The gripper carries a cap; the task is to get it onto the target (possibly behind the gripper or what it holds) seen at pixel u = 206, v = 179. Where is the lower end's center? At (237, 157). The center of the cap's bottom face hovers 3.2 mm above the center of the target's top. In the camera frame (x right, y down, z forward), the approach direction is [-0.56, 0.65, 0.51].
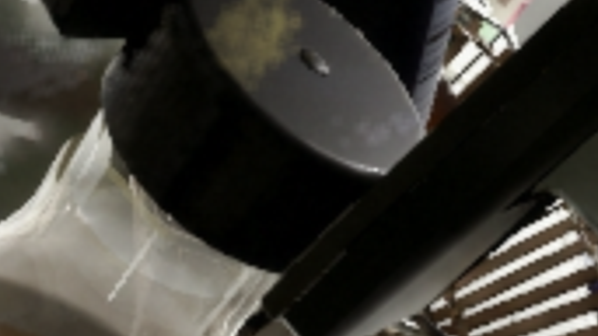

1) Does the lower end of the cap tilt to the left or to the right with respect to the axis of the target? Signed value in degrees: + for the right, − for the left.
-4
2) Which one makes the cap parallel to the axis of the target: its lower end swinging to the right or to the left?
Right
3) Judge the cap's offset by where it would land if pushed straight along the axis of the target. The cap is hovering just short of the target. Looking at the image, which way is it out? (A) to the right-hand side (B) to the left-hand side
A
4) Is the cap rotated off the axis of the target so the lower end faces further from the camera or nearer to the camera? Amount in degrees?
3 degrees further
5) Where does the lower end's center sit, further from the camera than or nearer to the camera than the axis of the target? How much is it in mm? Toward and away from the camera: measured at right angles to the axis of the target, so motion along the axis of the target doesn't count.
1.7 mm further
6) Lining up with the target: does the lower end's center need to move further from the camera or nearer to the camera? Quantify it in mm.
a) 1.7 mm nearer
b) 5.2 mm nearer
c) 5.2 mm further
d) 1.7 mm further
a
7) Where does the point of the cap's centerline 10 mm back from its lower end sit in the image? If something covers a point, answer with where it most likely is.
(294, 89)
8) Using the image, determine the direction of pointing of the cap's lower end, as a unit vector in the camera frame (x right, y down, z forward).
[-0.60, 0.58, 0.55]
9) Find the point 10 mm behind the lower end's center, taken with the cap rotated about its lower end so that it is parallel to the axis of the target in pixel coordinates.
(291, 83)
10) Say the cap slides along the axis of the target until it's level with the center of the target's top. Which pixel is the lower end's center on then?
(221, 179)
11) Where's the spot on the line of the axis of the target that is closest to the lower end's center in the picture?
(222, 157)
